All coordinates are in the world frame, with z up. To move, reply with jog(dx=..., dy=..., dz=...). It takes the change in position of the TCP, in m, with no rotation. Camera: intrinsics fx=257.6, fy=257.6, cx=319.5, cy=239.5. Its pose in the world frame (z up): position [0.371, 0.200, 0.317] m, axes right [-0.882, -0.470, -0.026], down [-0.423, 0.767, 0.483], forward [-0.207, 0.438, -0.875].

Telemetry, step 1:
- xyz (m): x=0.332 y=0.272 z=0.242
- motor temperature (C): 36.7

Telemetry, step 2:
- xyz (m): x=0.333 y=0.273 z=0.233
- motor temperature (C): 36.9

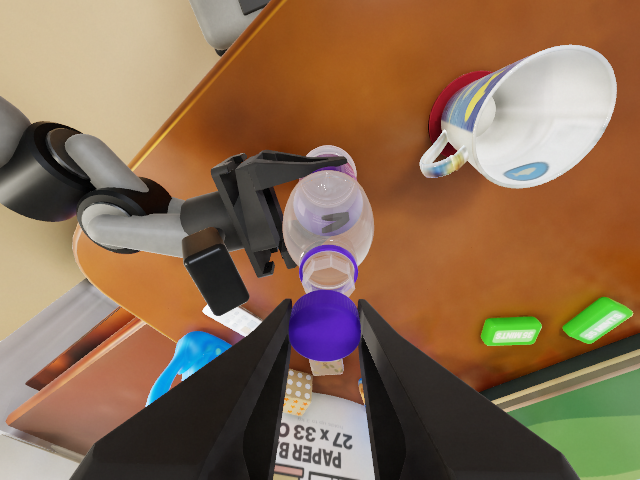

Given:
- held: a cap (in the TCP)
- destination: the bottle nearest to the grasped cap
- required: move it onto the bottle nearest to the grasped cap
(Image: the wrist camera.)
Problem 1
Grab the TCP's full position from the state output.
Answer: x=0.333 y=0.273 z=0.233
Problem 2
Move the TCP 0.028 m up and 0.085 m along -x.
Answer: jog(dx=-0.085, dy=0.000, dz=0.028)
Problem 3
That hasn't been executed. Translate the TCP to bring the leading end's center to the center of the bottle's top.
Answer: jog(dx=0.002, dy=-0.008, dz=-0.011)
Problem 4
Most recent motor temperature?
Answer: 36.9 C
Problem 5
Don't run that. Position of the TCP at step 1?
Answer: x=0.332 y=0.272 z=0.242
